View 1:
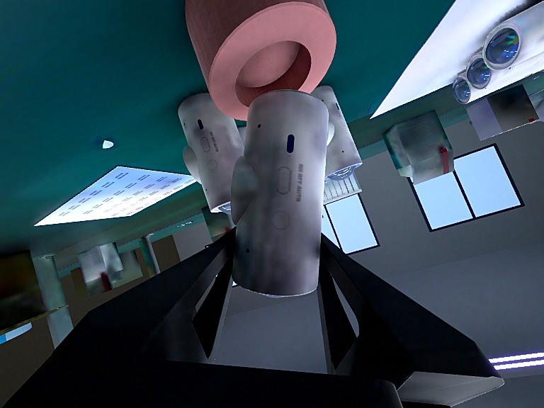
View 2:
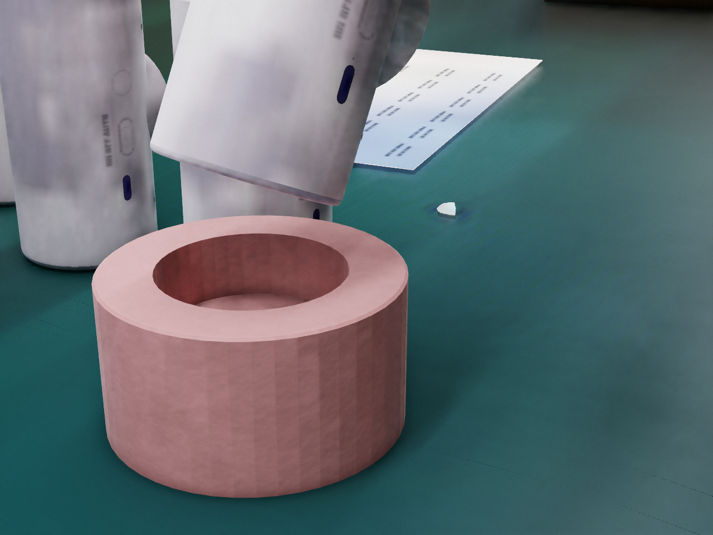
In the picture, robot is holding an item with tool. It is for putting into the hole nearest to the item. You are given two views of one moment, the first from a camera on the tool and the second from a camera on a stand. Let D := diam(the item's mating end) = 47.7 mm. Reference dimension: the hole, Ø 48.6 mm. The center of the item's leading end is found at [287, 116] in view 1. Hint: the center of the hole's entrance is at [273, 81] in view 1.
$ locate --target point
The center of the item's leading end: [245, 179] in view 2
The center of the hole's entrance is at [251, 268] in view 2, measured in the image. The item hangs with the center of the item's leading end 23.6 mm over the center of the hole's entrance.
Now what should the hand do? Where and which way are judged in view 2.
Tilt the item's rear end 18 deg to the left and 17 deg nearer to the camera, pivoting on its leading end. Move the item 0.7 mm to the right. Then push it straight in.
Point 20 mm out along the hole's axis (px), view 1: [284, 110]
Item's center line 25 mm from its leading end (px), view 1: [284, 156]
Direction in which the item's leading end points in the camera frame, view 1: [0.08, -0.99, 0.07]
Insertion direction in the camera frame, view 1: [-0.34, -0.94, 0.07]
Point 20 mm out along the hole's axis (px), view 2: [248, 192]
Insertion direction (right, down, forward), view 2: [0.00, 0.92, 0.39]
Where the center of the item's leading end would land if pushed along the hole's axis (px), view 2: [248, 269]
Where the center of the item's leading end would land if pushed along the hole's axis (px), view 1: [274, 81]
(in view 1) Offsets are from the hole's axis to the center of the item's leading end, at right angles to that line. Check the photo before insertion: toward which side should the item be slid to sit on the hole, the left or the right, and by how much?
The left, 0.6 mm
